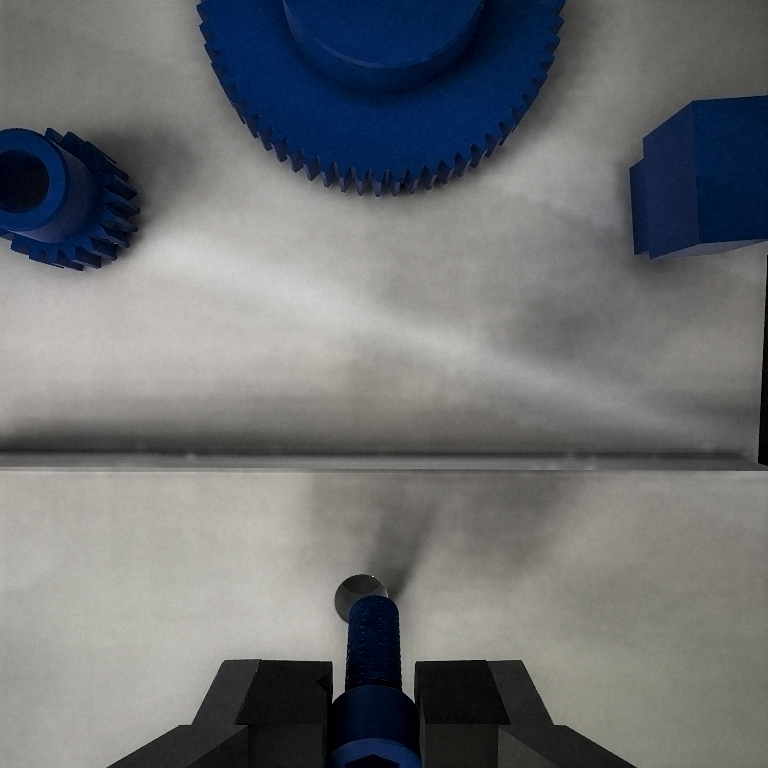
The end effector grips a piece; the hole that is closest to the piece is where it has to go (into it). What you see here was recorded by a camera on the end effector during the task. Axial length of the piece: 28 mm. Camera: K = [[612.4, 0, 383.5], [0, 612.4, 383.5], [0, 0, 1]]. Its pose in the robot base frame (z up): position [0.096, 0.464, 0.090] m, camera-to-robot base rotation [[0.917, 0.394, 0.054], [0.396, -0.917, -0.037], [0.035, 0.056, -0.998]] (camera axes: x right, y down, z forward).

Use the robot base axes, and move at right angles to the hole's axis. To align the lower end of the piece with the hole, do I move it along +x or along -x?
-x
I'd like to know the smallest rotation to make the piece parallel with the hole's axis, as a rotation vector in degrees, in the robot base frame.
[-17, -6, 0]
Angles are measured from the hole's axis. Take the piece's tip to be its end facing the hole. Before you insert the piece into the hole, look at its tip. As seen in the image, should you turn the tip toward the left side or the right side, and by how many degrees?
The left side, 2 degrees
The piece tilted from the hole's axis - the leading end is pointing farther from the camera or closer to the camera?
closer
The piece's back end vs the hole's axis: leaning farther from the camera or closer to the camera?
farther
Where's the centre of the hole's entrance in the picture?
(361, 600)
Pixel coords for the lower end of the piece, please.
(373, 612)
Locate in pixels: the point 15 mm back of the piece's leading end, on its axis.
(373, 687)
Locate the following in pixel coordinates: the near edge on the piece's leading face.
(373, 592)
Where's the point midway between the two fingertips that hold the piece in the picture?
(373, 704)
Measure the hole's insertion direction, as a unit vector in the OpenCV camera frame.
[-0.03, -0.06, 1.00]
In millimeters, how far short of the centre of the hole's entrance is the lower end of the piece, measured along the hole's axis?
5 mm
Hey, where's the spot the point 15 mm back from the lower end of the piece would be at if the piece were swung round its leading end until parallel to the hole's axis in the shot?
(375, 658)
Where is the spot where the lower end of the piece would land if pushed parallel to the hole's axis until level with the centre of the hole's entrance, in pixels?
(373, 601)
